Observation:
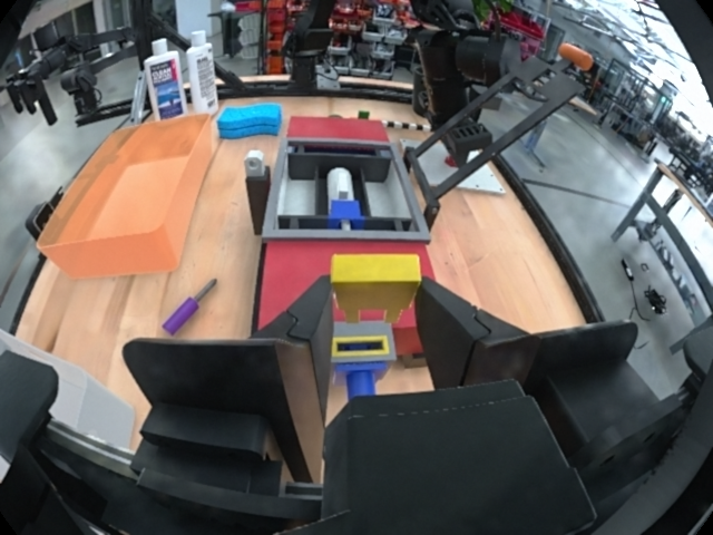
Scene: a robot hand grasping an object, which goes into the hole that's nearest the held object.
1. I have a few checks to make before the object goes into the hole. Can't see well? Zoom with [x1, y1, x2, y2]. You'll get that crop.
[260, 200, 480, 420]
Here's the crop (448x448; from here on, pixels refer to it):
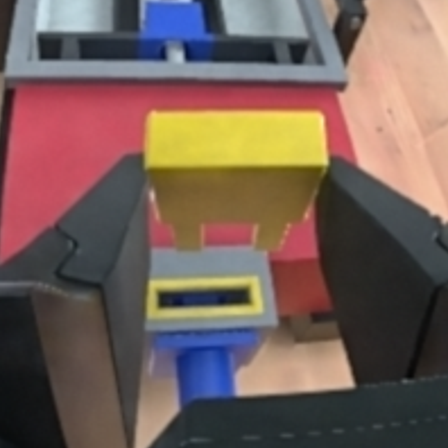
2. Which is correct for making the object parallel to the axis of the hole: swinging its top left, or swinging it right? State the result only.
Right
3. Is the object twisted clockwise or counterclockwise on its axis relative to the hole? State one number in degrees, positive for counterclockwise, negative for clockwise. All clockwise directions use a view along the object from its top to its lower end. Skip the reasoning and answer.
-5
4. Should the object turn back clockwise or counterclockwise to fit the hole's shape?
counterclockwise
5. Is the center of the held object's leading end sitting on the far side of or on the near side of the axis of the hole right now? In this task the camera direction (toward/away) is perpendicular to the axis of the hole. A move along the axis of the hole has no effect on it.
Far side
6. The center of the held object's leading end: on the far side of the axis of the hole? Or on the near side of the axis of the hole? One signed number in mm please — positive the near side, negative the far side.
-2.5
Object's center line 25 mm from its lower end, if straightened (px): (246, 197)
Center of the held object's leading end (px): (227, 248)
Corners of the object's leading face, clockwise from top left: (179, 244), (275, 243), (275, 252), (179, 253)
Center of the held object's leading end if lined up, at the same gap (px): (219, 255)
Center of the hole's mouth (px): (204, 297)
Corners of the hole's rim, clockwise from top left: (155, 288), (250, 285), (253, 305), (157, 309)
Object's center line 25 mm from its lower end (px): (230, 214)
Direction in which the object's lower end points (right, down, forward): [0.02, 0.47, 0.88]
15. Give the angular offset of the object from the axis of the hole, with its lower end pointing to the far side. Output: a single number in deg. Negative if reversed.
12
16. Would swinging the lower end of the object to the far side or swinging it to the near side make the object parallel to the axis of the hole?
Near side
